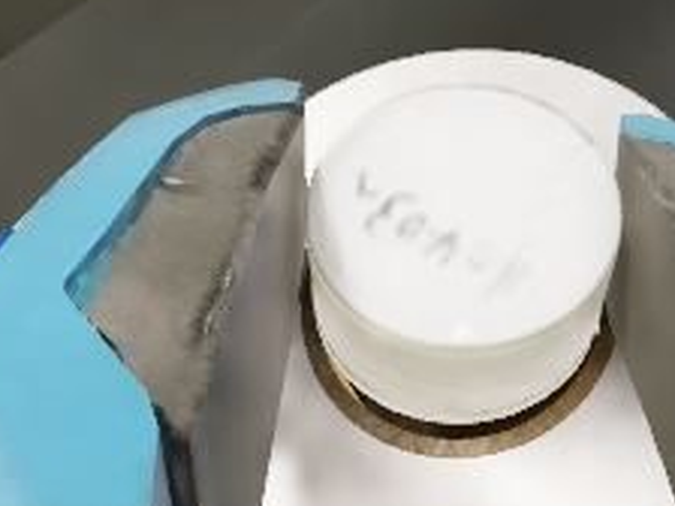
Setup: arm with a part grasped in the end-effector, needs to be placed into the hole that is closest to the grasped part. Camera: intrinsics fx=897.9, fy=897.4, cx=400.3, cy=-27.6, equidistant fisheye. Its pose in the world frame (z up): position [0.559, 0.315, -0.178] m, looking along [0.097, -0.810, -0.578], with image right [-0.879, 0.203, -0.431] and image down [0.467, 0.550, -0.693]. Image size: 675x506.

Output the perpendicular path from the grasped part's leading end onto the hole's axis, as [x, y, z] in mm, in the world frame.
[0.3, 0.1, 0.0]
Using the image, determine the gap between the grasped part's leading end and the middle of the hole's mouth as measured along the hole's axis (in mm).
4.9 mm
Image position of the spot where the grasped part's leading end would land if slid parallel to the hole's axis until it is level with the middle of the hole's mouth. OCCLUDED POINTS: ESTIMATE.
[461, 299]
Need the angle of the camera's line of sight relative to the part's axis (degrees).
27 degrees
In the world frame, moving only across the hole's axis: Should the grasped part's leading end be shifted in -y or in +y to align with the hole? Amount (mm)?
+y, 0.1 mm
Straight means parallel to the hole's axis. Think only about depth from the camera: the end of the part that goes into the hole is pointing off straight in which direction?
Toward the camera
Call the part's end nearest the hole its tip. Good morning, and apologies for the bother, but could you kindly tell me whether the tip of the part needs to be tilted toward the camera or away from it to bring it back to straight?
Away
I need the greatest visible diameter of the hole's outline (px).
283 px
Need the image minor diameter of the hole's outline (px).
262 px
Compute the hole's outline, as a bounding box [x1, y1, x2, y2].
[320, 174, 601, 439]
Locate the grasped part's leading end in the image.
[458, 289]
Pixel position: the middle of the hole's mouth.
[459, 301]
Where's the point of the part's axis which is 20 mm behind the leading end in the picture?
[462, 216]
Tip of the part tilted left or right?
Left
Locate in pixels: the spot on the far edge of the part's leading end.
[422, 175]
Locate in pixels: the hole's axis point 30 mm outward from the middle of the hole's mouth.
[436, 224]
